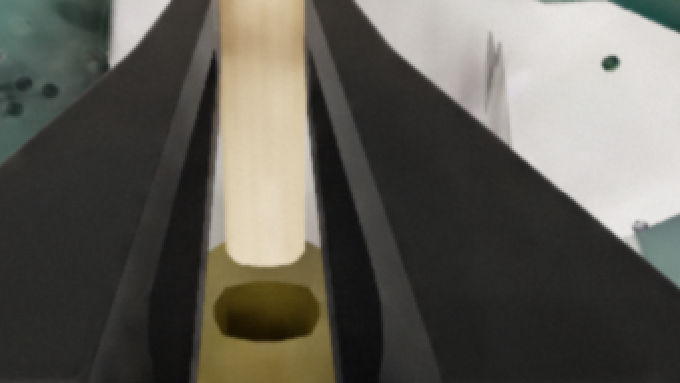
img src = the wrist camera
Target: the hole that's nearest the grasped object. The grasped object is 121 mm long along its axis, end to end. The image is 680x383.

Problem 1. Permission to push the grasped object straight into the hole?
Yes. It's lined up and straight, so guide it straight in.
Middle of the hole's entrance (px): (266, 310)
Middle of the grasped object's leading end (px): (265, 254)
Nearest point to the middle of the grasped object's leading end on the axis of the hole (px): (265, 261)
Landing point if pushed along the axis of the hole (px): (266, 302)
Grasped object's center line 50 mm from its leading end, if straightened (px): (260, 22)
